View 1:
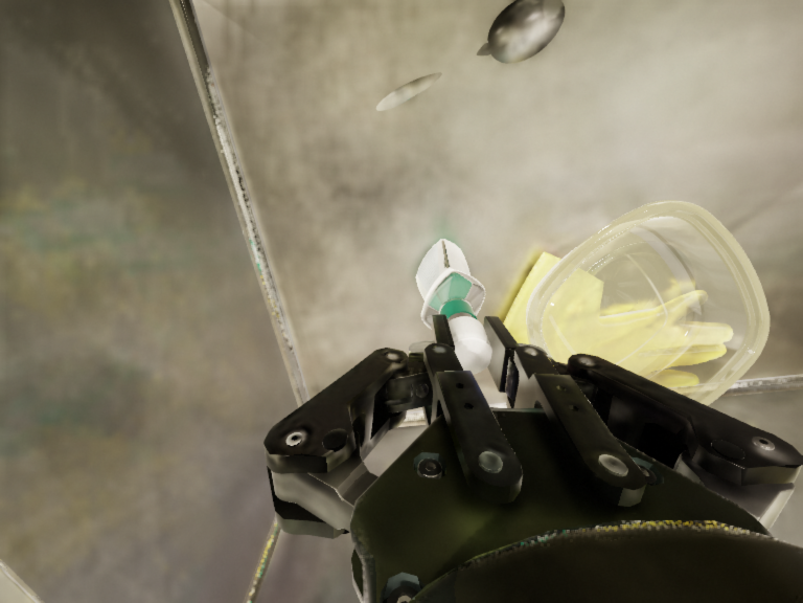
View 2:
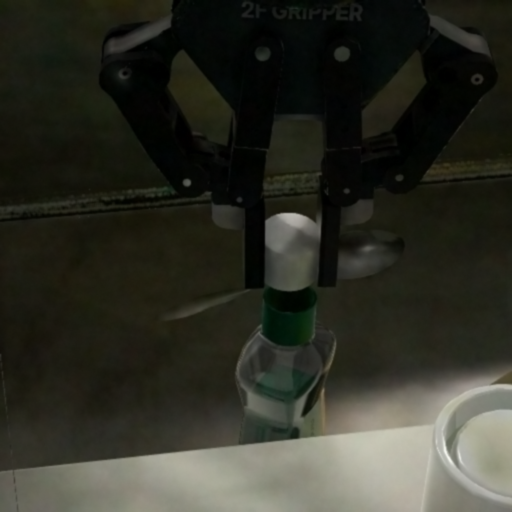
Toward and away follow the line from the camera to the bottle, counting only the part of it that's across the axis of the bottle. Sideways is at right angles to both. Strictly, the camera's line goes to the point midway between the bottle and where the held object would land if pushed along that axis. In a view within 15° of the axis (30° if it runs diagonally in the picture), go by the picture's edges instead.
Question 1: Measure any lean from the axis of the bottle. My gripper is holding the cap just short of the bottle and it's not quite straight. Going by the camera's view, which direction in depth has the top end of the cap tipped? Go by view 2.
Toward the camera
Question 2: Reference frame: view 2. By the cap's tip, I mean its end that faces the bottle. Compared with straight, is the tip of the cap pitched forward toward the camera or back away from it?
The tip is pitched back away from the camera.
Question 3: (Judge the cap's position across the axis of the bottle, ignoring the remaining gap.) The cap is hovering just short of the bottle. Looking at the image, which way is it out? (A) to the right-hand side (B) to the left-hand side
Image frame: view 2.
B
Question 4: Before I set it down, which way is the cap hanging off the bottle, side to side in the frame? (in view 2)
Left
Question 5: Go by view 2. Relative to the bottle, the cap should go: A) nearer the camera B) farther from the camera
A
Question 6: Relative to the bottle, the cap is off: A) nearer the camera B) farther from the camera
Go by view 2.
B
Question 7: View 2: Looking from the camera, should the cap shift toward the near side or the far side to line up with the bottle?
Near side
